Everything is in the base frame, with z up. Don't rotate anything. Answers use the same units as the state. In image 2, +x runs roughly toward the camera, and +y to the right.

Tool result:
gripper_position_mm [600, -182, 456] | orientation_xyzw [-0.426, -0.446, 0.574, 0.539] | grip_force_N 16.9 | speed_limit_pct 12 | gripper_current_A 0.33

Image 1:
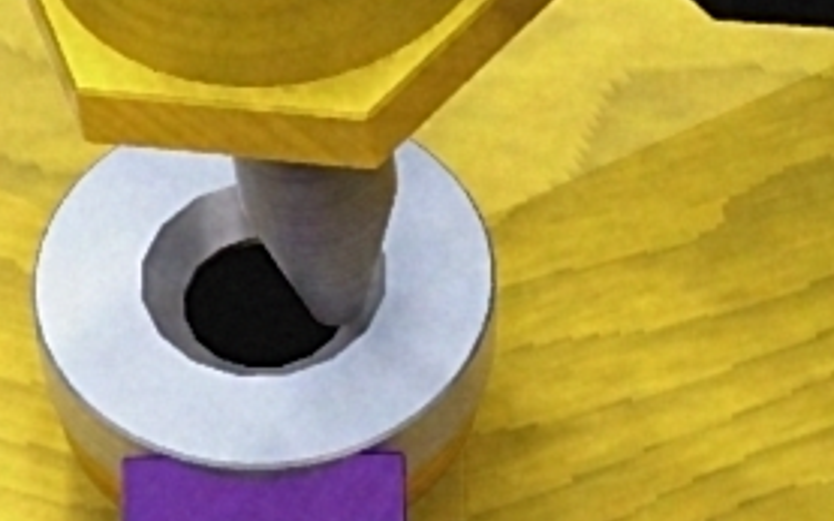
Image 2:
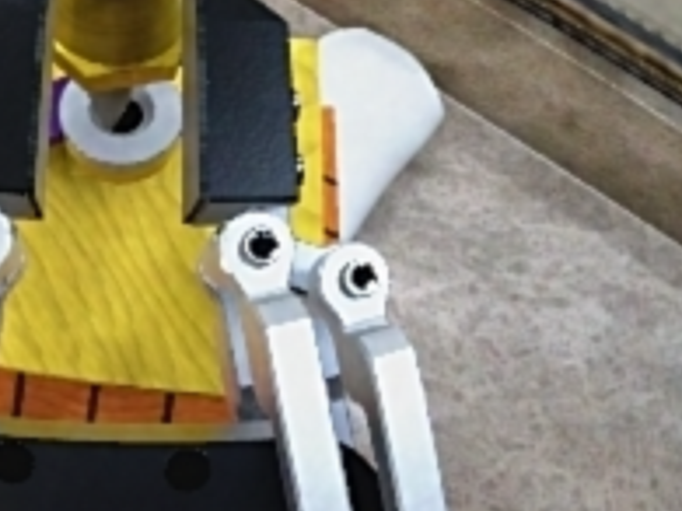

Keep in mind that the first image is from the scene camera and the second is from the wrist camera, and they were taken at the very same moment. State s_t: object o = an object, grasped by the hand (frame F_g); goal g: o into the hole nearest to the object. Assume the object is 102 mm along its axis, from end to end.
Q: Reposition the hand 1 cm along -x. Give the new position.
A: [590, -182, 456]
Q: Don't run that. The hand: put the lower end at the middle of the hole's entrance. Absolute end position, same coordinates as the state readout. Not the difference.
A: [595, -179, 455]
